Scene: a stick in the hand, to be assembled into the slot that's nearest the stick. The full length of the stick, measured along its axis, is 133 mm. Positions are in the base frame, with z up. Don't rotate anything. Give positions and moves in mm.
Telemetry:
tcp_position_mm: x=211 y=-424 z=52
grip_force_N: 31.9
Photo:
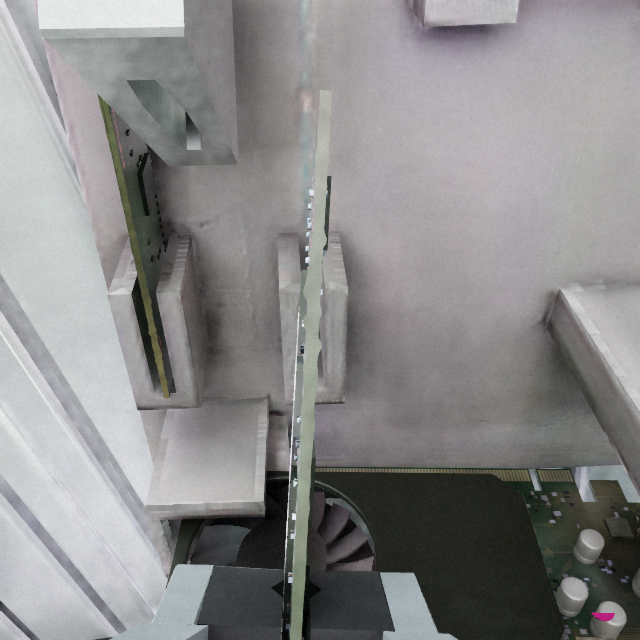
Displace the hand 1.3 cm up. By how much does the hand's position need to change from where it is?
x=0 y=0 z=13
